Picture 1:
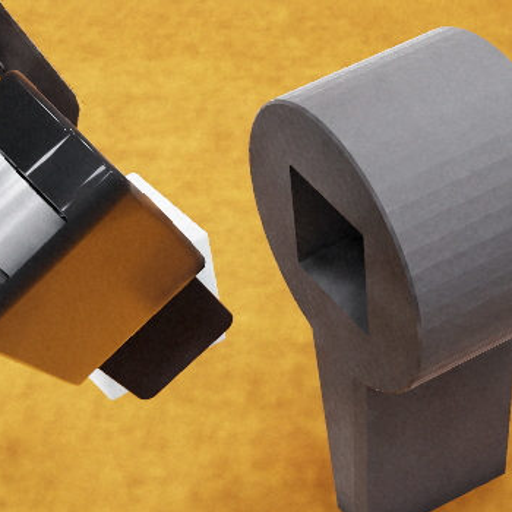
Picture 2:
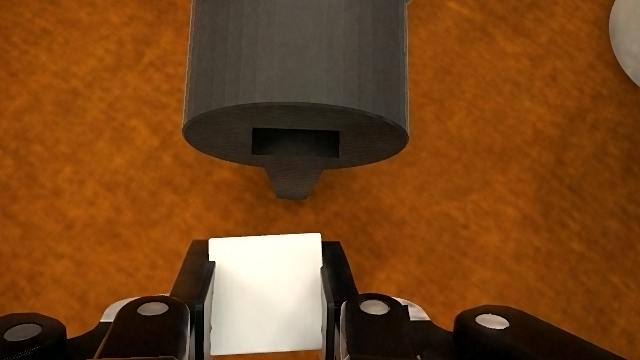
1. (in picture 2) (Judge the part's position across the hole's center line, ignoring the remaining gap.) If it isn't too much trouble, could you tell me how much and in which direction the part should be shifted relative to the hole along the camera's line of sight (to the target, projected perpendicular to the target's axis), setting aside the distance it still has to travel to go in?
9 mm away from the camera

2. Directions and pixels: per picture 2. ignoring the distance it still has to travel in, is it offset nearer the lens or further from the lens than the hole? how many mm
nearer the lens, 9 mm

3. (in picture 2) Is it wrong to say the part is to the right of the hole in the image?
Yes

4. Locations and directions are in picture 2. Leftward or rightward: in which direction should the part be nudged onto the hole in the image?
Rightward

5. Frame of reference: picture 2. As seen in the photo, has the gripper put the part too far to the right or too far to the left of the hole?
It has put it too far to the left.

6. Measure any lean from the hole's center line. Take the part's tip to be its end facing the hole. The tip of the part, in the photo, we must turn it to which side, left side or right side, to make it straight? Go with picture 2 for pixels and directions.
right

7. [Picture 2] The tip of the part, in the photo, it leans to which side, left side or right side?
left

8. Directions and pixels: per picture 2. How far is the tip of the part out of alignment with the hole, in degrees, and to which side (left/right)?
4.2 degrees, left
